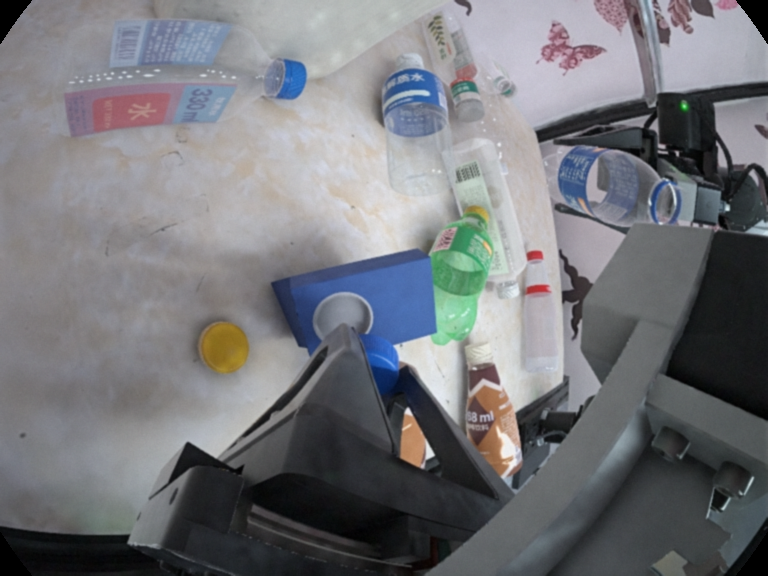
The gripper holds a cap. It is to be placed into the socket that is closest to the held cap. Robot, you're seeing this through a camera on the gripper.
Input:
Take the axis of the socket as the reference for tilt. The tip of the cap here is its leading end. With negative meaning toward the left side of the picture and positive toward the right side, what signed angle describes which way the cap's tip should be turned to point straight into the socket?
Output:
-17°
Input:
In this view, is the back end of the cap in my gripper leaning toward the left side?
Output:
Yes
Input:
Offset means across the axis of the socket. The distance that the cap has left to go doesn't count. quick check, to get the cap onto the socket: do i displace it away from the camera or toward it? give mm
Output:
toward the camera, 4.2 mm
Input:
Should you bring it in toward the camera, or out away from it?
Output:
In toward the camera
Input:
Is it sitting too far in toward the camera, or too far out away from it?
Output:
Too far out away from it
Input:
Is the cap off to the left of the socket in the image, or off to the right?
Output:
It's off to the right.
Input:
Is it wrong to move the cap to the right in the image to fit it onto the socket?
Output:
Yes
